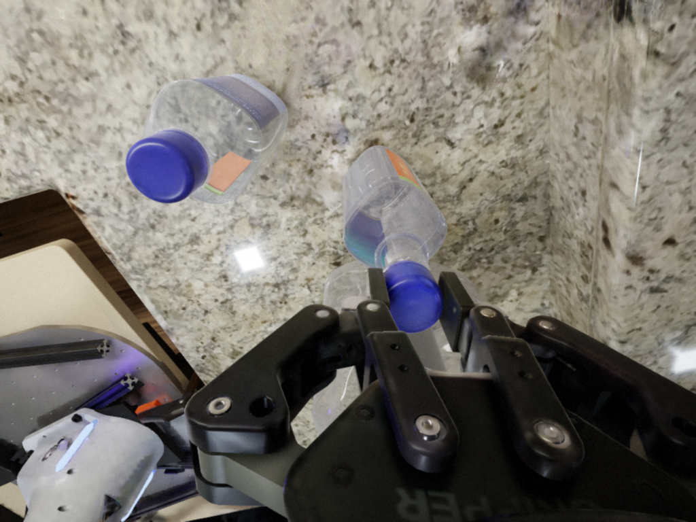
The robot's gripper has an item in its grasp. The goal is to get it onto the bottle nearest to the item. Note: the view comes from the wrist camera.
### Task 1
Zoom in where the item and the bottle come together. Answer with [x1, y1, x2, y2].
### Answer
[340, 220, 470, 350]
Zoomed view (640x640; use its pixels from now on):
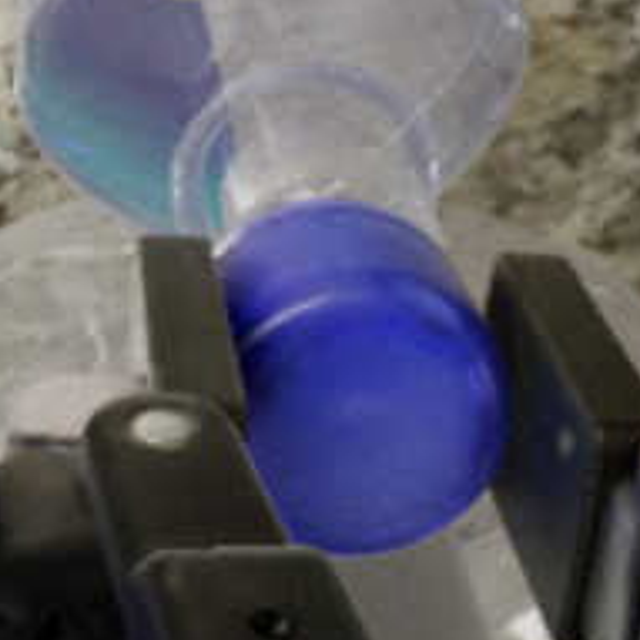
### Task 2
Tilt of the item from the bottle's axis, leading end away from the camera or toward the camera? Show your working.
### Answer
Leading end at (322, 333)
20 mm back along its center line: (353, 413)
If it were straight, that would be at (355, 452)
The difference has a component of 35.1 px toward the camera
At about 8.21 px/mm, that's 35.1 / 8.21 = 4.3 mm
Its rear end leans asin(4.3 / 20) = 12° that way, so its leading end points away from the camera
So: Away
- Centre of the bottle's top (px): (332, 265)
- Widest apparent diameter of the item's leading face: 291 px
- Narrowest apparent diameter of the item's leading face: 265 px
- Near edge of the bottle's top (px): (304, 171)
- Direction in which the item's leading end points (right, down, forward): [0.01, -0.30, 0.95]
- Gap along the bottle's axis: 11.7 mm
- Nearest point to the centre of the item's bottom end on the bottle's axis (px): (350, 324)
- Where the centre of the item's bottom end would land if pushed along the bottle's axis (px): (305, 274)
